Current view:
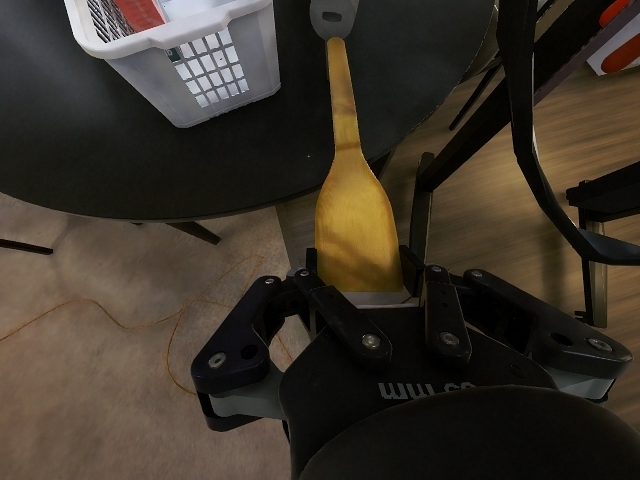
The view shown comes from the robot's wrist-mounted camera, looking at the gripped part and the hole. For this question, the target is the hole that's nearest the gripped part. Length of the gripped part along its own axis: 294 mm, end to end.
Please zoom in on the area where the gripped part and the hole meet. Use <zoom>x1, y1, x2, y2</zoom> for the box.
<zoom>270, 0, 380, 110</zoom>
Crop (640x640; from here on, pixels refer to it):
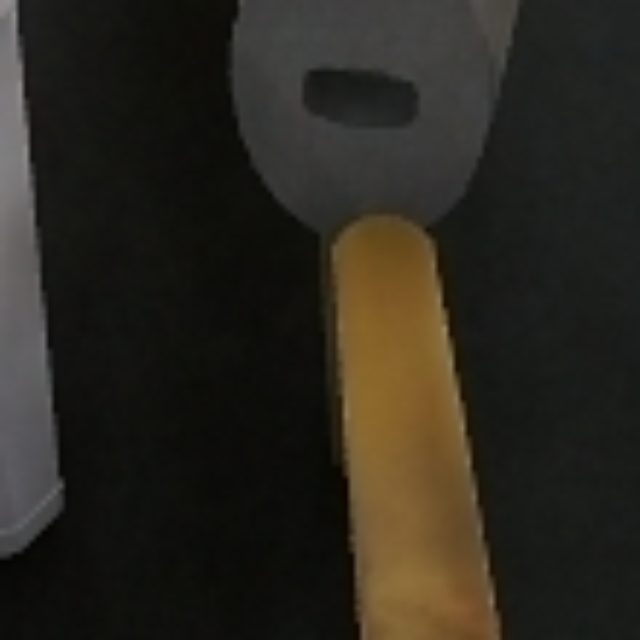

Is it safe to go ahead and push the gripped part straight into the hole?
Not yet. Swing the gripped part's back end 11° left and 12° away from the camera, pivoting on its leading end. Move the gripped part 10.3 mm left and 11.5 mm toward the camera. Then slide it straight in.

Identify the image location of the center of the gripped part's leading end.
(380, 233)

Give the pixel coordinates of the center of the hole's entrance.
(360, 98)

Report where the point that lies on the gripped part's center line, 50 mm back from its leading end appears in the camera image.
(395, 389)

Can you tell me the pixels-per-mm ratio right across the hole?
5.3

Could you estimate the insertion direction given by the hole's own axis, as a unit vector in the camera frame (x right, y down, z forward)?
[0.20, -0.95, 0.22]

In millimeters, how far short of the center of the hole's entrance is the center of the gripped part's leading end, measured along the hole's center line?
13.4 mm

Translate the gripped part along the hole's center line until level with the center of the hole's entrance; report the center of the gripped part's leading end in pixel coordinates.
(392, 184)

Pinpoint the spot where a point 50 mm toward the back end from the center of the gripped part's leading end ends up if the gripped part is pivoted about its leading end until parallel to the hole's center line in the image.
(332, 427)
